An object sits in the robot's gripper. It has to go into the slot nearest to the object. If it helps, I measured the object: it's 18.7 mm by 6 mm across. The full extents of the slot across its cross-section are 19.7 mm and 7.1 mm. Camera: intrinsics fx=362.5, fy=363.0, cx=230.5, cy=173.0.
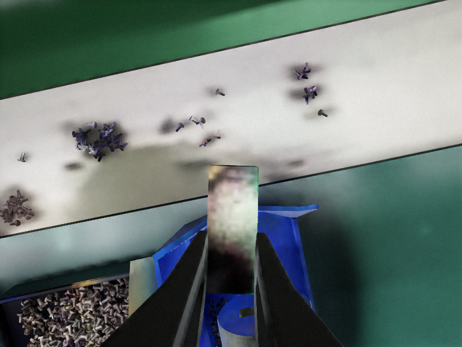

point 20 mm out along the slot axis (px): (254, 261)
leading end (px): (230, 292)
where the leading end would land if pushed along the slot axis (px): (236, 325)
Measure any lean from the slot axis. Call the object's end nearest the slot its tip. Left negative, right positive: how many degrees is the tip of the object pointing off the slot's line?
-13°
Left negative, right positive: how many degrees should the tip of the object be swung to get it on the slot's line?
13°
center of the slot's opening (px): (263, 309)
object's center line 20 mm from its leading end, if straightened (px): (219, 240)
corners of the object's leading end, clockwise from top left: (205, 289), (254, 291), (256, 295), (204, 293)
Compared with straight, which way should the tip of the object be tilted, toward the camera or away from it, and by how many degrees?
Away from the camera, 11°
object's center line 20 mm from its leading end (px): (231, 237)
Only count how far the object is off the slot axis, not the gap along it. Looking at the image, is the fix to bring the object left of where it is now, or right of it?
The fix is to bring it right.
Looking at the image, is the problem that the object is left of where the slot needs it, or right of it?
It's left of it.
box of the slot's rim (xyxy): [239, 300, 289, 317]
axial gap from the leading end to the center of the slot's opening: 0.0131 m
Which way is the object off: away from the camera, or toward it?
toward
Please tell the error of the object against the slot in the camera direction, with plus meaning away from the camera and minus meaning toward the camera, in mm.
-8.2 mm
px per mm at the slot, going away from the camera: 1.2
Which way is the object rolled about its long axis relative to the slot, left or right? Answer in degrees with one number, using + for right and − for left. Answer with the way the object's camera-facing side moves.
3
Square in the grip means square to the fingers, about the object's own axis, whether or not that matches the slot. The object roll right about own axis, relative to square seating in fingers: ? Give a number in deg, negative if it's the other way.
2
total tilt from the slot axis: 17 degrees
